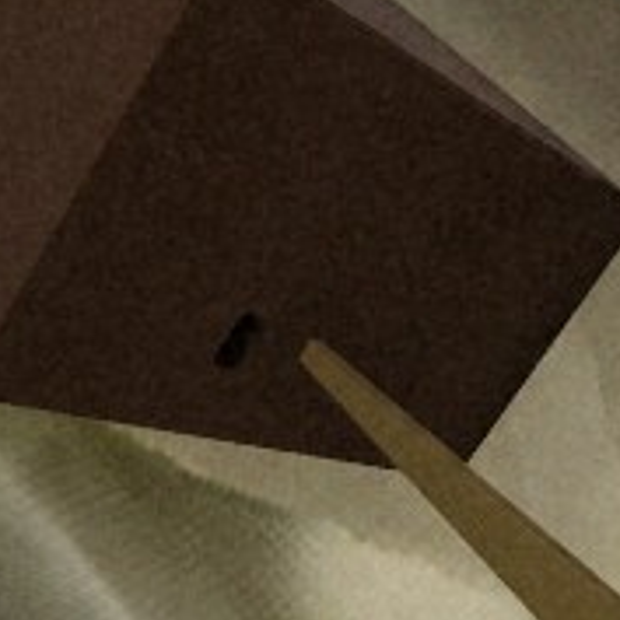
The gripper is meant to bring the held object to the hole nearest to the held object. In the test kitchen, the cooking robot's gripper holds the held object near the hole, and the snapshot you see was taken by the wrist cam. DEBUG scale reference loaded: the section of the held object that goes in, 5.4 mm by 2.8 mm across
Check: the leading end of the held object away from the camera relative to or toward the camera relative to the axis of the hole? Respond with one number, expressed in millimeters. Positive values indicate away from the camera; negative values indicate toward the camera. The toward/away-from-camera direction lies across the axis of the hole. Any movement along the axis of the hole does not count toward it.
-3
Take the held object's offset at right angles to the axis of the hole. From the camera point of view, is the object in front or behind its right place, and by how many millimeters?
In front, 3 mm
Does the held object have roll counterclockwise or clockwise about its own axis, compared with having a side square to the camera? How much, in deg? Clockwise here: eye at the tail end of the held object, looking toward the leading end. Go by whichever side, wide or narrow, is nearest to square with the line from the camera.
Counterclockwise, 19°
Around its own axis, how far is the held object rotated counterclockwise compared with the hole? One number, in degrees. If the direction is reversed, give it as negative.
2
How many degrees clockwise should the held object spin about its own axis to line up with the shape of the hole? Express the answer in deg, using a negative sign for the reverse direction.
2
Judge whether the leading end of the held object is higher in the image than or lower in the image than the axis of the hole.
Higher
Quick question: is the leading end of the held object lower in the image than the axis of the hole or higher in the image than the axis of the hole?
Higher
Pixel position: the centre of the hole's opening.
[239, 341]
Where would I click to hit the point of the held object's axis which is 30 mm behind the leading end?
[525, 557]
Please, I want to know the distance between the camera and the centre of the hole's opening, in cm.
15.2 cm
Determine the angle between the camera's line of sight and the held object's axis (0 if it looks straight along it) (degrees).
57°
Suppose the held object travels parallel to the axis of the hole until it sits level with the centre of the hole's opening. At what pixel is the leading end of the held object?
[254, 297]
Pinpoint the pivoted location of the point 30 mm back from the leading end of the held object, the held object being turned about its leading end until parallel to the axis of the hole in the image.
[525, 554]
